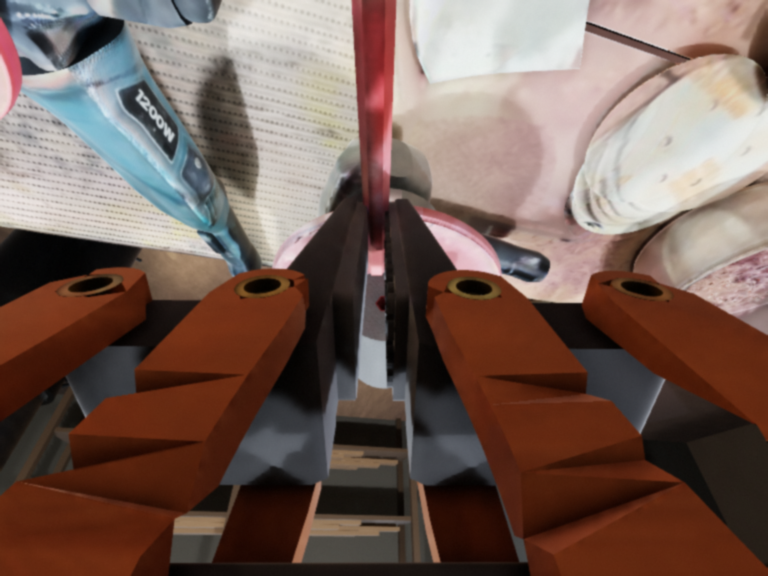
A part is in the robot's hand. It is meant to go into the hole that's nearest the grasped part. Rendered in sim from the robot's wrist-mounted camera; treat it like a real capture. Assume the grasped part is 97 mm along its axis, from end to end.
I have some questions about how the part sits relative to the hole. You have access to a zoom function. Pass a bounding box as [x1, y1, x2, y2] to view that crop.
[290, 130, 490, 330]
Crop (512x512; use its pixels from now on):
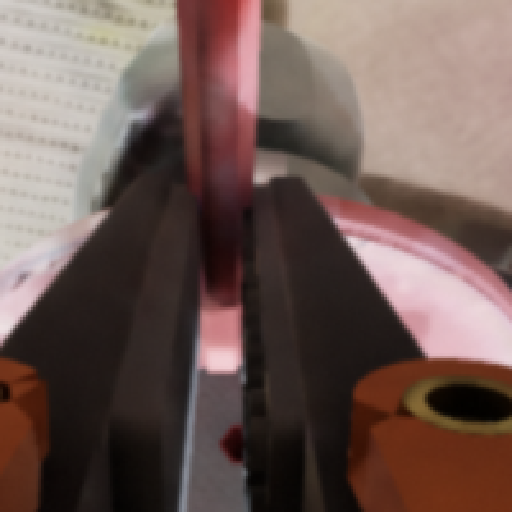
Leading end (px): (222, 352)
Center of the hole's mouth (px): (245, 444)
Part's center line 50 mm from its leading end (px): (219, 82)
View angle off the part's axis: 32.2°
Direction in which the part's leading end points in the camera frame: [-0.01, 0.48, 0.88]
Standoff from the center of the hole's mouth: 33 mm
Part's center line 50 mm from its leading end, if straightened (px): (223, 33)
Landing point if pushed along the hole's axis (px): (221, 477)
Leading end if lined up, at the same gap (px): (251, 317)

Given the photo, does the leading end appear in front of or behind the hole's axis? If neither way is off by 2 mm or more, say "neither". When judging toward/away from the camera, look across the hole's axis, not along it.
In front

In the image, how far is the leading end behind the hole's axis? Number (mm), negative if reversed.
-7

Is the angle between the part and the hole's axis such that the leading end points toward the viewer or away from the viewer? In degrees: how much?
Away, 9.0°

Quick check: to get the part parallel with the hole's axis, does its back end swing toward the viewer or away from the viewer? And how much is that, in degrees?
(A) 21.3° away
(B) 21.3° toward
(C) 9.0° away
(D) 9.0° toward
C
